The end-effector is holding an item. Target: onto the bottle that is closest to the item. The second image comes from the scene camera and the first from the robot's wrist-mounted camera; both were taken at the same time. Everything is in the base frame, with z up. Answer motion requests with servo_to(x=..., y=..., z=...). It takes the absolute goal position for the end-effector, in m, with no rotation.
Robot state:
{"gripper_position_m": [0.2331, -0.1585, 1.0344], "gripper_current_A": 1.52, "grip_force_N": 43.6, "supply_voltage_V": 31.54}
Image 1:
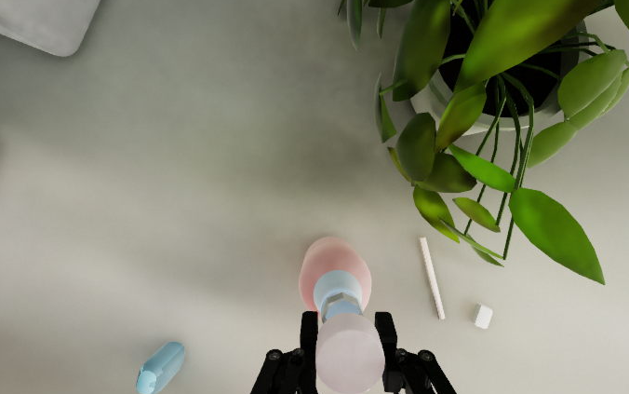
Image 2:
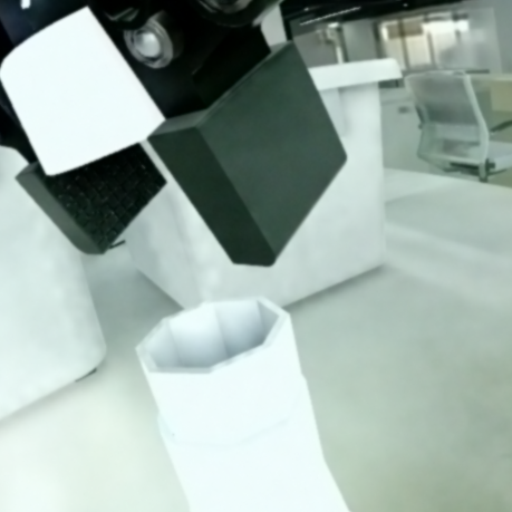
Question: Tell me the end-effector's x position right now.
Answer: 0.2331
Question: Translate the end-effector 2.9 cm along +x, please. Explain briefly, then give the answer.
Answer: Now at [0.2331, -0.1585, 1.0344]
Move by [0.0290, 0.0000, 0.0000]
x: 0.2331 + 0.0290 = 0.2621
y: -0.1585 + 0.0000 = -0.1585
z: 1.0344 + 0.0000 = 1.0344
Final answer: servo_to(x=0.2621, y=-0.1585, z=1.0344)
